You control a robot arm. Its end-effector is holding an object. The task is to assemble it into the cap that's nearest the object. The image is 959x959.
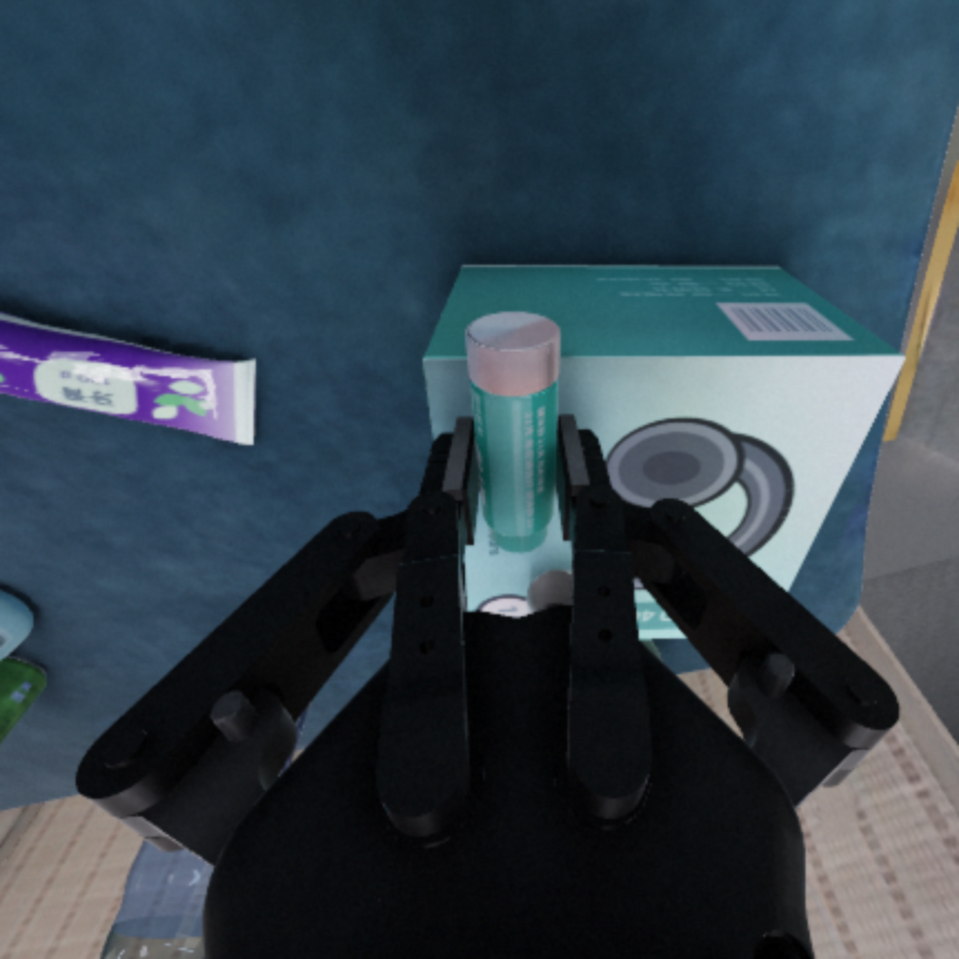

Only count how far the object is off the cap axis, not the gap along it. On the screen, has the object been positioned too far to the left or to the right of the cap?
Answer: It has been positioned too far to the left.
